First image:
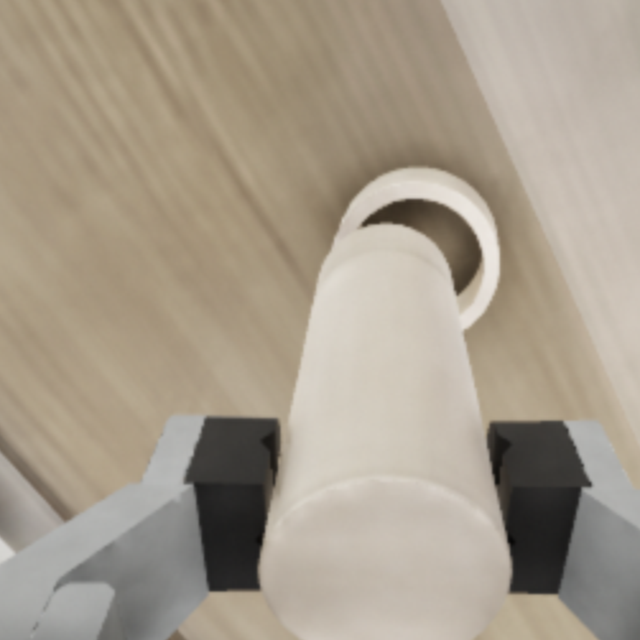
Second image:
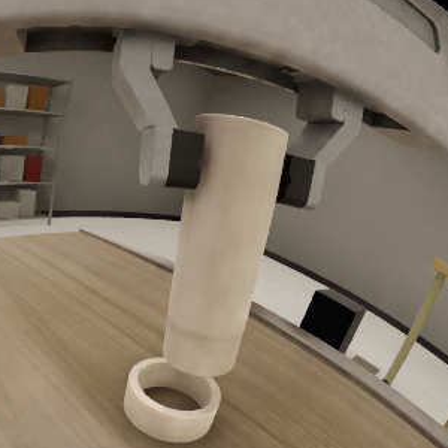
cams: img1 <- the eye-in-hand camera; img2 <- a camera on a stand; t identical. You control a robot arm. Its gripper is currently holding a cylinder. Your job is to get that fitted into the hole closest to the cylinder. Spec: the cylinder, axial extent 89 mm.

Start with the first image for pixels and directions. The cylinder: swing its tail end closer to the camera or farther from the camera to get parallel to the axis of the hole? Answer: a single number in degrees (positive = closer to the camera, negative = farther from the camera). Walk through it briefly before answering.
Leading end at [384, 288]
50 mm back along its center line: [386, 405]
If it were straight, that would be at [354, 405]
The difference has a component of 6.2 px closer to the camera
At about 5.27 px/mm, that's 6.2 / 5.27 = 1.2 mm
Its tail end leans asin(1.2 / 50) = 1° that way, so its leading end points farther from the camera
So: -1
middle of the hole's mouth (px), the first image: [414, 268]
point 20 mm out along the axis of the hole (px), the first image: [408, 301]
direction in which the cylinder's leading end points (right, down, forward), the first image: [0.01, -0.51, 0.86]
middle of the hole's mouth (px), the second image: [175, 384]
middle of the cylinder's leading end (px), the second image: [198, 356]
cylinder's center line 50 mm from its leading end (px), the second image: [223, 233]
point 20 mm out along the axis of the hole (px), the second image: [188, 343]
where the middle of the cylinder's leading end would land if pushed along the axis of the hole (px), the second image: [188, 385]
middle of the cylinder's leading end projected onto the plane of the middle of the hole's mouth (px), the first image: [390, 264]

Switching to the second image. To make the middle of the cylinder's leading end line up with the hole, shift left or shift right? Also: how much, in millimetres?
left, 5.4 mm
